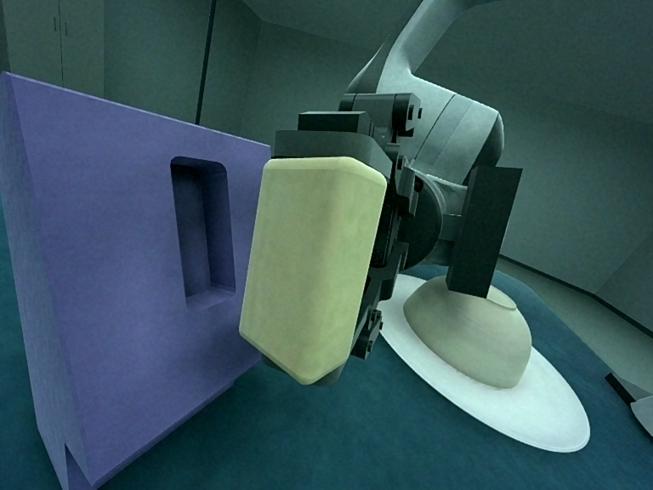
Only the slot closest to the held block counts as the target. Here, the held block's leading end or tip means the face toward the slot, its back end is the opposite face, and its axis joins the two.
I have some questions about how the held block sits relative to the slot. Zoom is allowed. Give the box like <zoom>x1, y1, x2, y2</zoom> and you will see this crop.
<zoom>70, 120, 360, 410</zoom>
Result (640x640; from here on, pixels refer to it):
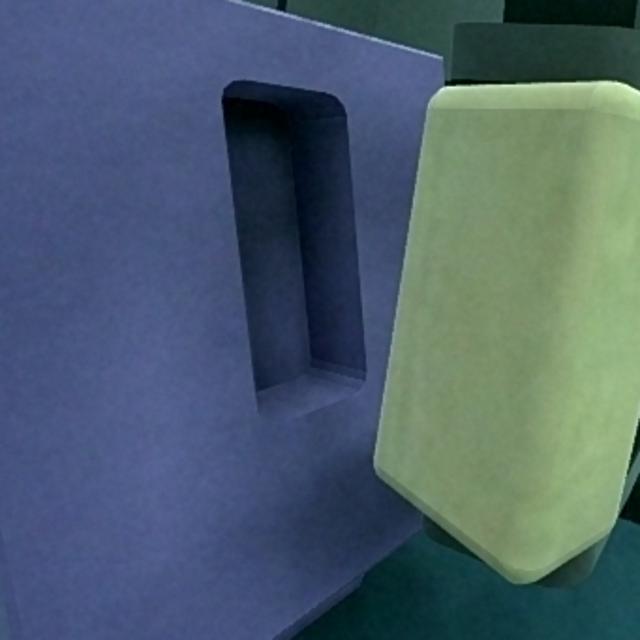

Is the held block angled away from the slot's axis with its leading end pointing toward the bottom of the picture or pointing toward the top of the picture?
up

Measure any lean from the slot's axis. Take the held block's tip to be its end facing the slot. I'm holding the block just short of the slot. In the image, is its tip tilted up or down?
Up

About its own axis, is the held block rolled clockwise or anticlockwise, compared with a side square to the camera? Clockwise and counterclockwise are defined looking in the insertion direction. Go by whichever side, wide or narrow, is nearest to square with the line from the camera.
anticlockwise

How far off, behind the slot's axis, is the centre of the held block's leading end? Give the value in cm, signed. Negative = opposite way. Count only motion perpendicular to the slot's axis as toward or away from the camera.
0.1

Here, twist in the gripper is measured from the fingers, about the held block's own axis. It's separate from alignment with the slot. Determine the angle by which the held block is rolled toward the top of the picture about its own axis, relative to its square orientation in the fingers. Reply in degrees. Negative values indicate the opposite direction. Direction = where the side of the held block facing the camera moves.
6

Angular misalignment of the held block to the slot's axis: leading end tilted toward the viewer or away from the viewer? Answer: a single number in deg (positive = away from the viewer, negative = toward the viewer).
8

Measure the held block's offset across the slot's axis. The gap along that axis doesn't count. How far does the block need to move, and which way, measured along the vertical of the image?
2 mm toward the top

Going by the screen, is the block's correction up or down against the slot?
The correction is up on the screen.

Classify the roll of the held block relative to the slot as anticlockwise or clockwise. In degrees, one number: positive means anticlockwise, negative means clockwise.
-8
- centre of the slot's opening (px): [304, 255]
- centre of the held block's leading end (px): [448, 288]
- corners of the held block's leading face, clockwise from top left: [422, 82], [525, 118], [467, 442], [363, 473]
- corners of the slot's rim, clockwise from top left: [218, 75], [345, 95], [368, 389], [259, 432]
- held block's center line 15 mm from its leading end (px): [542, 326]
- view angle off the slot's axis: 33°
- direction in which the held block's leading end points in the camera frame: [-0.75, -0.24, 0.61]
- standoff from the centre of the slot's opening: 2.7 cm
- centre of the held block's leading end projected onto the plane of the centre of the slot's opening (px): [306, 271]
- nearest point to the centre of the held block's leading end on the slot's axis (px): [446, 269]
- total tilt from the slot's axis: 13°
